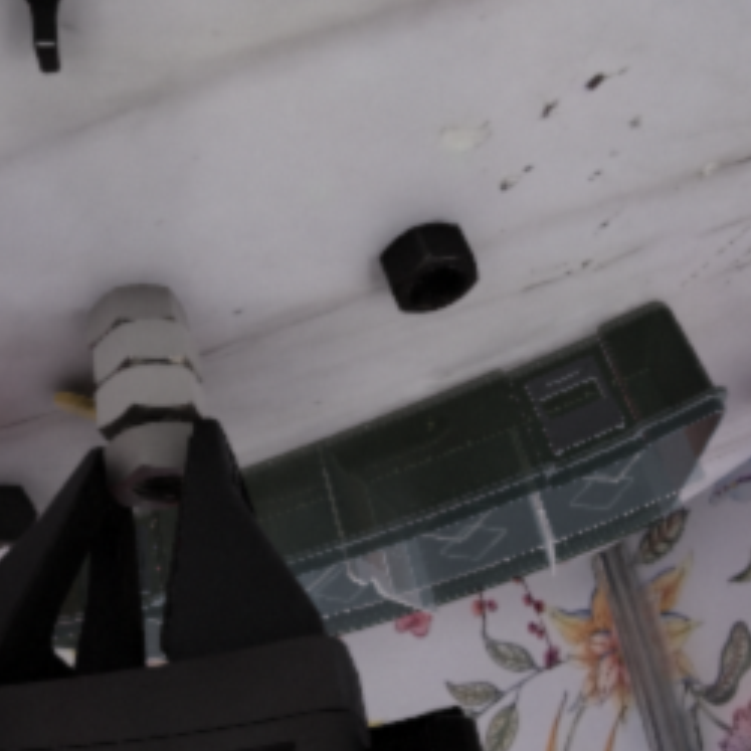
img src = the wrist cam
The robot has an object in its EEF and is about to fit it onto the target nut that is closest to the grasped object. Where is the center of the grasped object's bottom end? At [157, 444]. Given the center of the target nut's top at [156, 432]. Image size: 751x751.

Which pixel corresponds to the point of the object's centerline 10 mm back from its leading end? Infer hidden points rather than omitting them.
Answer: [162, 482]
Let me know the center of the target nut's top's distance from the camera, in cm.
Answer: 16.6 cm
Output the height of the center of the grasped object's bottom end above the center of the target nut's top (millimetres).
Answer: 2 mm
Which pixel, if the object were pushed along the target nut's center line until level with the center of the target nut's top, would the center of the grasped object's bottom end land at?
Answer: [156, 438]
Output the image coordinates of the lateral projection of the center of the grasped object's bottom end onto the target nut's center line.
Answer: [156, 438]
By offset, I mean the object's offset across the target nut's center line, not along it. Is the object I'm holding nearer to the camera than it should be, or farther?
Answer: It's farther than it should be.
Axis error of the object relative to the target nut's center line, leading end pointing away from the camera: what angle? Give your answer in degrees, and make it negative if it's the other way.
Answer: 1
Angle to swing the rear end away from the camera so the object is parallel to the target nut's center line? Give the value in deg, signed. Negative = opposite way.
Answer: 1
